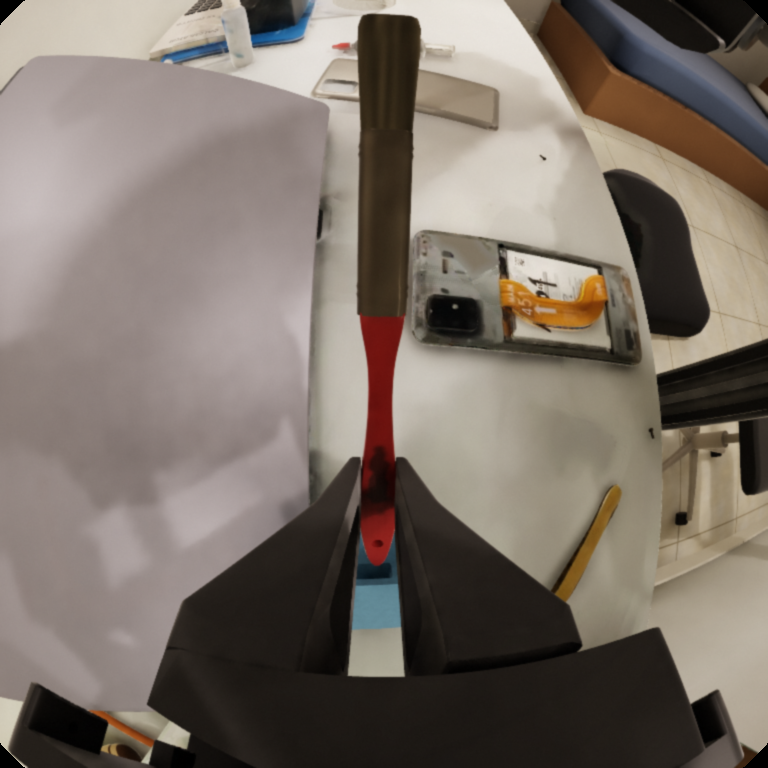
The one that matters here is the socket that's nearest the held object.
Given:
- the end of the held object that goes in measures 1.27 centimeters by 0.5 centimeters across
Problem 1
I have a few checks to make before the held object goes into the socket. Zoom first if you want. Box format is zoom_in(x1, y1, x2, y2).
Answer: zoom_in(340, 470, 490, 620)
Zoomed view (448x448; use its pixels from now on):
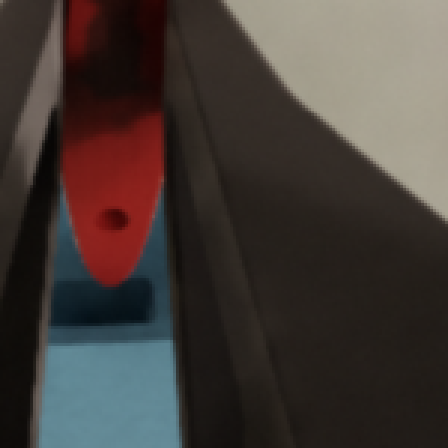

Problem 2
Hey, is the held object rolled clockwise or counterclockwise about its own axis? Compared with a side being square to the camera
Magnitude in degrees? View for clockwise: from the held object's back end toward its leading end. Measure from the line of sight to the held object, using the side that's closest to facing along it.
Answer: counterclockwise, 4 degrees

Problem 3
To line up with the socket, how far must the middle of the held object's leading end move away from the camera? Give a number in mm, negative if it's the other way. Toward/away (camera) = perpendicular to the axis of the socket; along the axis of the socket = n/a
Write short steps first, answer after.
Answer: Leading end at (109, 273), socket at (96, 301)
Gap along the axis ≈ 2.3 mm
Pushed straight in, it lands at (109, 284)
Its miss has a component of 18.3 px farther from the camera
Scale that way ≈ 5.84 px/mm
Offset = 18.3 / 5.84 = 3.1 mm
So: -3.1

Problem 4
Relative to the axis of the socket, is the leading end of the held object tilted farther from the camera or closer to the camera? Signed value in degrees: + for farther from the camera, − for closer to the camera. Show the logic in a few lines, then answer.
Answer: If it were straight, the held object would be seen about 38° from end-on
It's seen about 37° from end-on
Its back end leans 38 - 37 = 1° closer to the camera, so its leading end points farther from the camera
So: 1

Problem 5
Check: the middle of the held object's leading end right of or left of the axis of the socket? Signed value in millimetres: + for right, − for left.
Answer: 1.6
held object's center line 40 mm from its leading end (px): (113, 52)
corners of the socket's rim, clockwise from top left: (35, 280), (151, 276), (158, 322), (37, 327)
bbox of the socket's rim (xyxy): [35, 276, 158, 327]
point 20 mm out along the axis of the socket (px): (100, 204)
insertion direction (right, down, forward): [-0.05, 0.91, 0.41]
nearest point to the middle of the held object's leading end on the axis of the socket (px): (96, 291)
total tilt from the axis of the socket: 2 degrees
